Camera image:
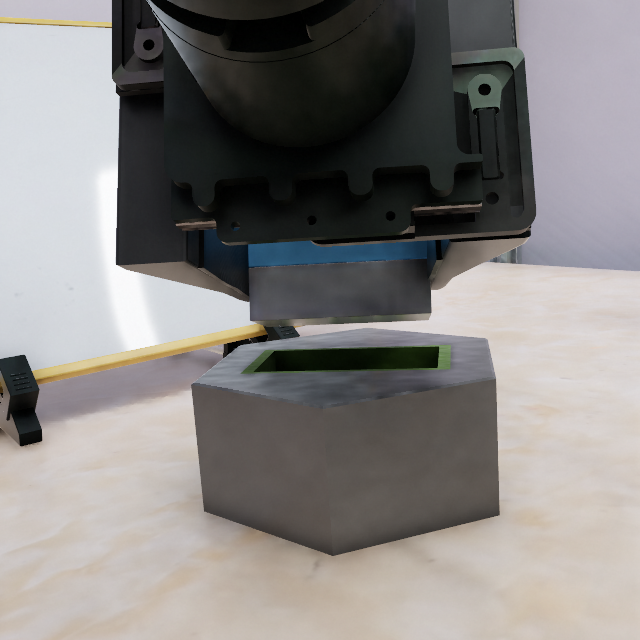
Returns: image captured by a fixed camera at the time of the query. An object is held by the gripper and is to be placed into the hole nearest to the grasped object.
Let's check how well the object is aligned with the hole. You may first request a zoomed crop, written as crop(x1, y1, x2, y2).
crop(190, 160, 540, 510)
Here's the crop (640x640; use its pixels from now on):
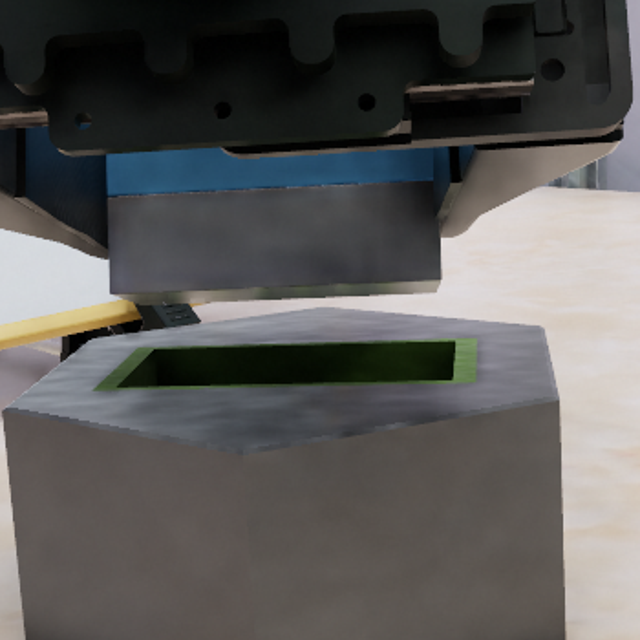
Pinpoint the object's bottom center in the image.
(280, 293)
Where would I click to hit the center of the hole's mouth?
(291, 363)
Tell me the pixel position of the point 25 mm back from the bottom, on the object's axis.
(275, 171)
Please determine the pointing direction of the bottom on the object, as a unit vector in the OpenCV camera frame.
[0.03, 1.00, -0.08]
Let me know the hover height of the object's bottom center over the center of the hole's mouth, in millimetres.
13 mm
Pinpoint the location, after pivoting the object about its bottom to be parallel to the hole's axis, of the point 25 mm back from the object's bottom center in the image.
(272, 170)
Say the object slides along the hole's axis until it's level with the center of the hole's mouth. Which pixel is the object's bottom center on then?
(284, 358)
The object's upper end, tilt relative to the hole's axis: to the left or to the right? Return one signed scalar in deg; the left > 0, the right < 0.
-1
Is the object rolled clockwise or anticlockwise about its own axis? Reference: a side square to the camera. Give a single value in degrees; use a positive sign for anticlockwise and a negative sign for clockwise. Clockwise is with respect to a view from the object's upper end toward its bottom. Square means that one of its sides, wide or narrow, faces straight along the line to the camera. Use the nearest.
-5
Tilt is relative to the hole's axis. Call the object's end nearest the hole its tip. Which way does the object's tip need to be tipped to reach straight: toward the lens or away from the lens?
Away from the lens, by 15°.
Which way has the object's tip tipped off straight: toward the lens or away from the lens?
Toward the lens, by 15°.
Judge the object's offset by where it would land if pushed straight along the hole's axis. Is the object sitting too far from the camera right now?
Yes
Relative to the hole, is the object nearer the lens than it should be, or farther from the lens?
Farther
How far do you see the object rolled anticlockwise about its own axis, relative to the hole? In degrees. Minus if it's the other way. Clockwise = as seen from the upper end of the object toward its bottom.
4
